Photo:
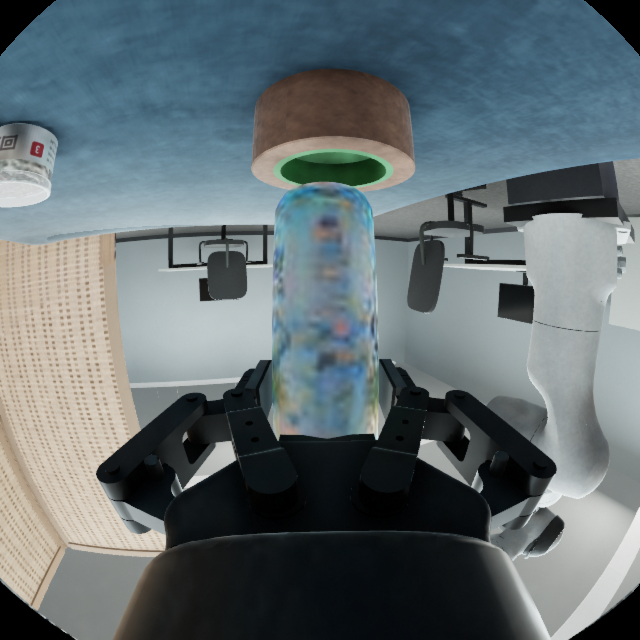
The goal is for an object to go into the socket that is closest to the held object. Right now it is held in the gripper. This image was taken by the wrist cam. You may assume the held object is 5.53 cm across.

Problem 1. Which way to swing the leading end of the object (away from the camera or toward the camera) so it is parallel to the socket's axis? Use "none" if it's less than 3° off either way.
toward
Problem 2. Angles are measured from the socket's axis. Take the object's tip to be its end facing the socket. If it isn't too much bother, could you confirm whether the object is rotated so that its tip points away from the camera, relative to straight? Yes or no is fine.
Yes
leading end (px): x=323, y=204
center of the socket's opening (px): x=333, y=172
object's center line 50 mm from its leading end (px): x=324, y=288
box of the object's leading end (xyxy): [279, 180, 368, 222]
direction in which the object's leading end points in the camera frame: [-0.01, -1.00, 0.09]
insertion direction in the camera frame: [0.00, -0.99, -0.17]
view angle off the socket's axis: 70°
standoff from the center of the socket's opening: 19.3 mm
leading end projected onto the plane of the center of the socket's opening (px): x=323, y=173
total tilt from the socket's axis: 15°
